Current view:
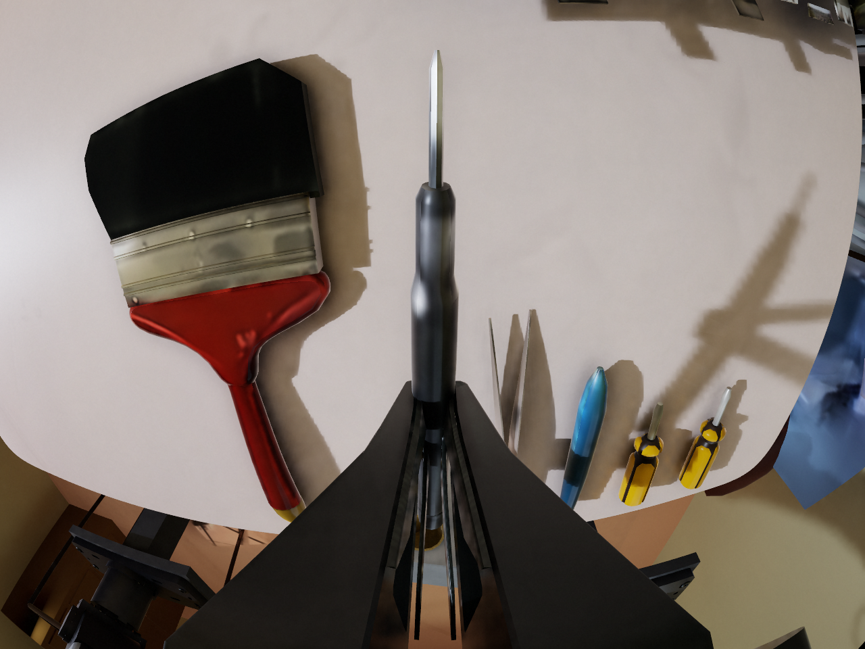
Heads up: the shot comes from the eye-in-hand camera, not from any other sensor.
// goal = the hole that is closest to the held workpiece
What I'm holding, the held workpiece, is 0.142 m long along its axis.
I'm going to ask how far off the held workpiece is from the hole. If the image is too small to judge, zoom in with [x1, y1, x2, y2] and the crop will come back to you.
[350, 400, 530, 580]
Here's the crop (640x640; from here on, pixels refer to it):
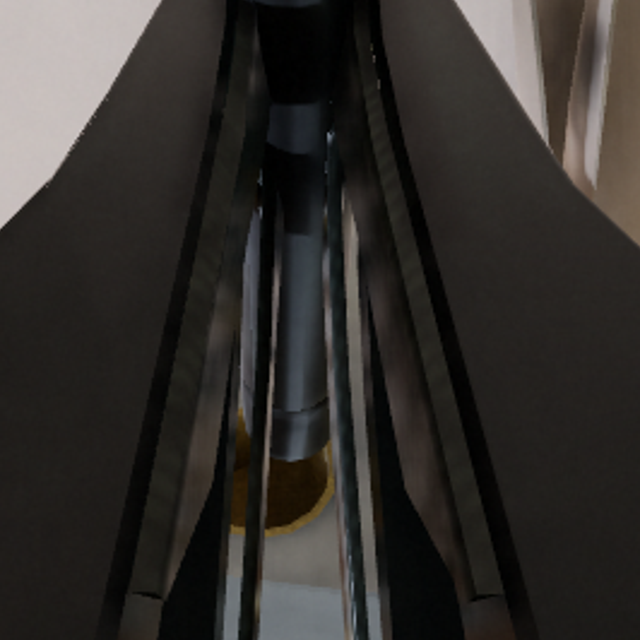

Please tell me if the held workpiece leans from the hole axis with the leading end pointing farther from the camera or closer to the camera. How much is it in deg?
farther, 13°

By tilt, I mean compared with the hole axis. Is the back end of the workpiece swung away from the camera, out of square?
No

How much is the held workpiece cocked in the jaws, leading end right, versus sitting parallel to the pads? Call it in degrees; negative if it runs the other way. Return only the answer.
0

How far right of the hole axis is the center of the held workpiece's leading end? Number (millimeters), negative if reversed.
4

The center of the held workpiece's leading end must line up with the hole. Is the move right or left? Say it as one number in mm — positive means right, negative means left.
-4

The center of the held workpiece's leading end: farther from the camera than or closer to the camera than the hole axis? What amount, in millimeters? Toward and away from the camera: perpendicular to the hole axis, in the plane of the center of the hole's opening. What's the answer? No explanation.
farther, 2 mm

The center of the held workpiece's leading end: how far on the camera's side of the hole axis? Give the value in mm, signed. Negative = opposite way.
-2

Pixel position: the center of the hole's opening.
(261, 469)

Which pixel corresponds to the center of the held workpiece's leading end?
(290, 417)

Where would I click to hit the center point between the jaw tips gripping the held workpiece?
(292, 5)

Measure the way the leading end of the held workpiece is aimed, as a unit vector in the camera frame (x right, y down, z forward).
[-0.01, 0.79, 0.61]

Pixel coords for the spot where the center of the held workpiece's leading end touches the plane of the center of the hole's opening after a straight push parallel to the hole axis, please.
(293, 450)
